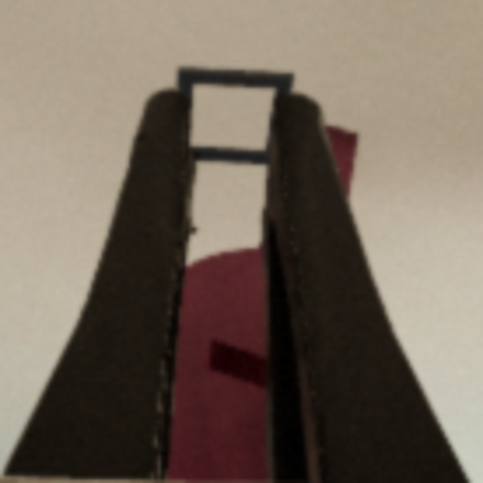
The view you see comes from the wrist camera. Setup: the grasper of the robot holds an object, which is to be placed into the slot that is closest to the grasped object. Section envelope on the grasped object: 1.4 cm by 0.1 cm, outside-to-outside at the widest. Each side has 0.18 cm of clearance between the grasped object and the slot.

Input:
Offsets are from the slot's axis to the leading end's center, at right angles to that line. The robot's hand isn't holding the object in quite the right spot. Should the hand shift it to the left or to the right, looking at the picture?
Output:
It should shift it to the right.
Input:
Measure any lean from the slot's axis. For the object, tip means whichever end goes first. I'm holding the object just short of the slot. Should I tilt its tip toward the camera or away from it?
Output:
Toward the camera.
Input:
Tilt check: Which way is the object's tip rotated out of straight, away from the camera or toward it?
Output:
The tip is rotated 6° away from the camera.
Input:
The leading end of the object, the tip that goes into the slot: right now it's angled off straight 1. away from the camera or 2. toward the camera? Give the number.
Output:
1
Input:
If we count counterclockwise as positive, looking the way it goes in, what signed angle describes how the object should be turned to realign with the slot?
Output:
-17°
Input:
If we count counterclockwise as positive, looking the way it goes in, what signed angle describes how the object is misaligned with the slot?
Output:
17°
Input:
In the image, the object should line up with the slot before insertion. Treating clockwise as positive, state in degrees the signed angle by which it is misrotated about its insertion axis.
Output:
-17°
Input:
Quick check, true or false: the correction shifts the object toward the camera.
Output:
True
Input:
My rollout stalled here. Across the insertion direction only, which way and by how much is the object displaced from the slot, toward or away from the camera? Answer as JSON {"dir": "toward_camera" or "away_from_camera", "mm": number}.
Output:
{"dir": "away_from_camera", "mm": 10.3}
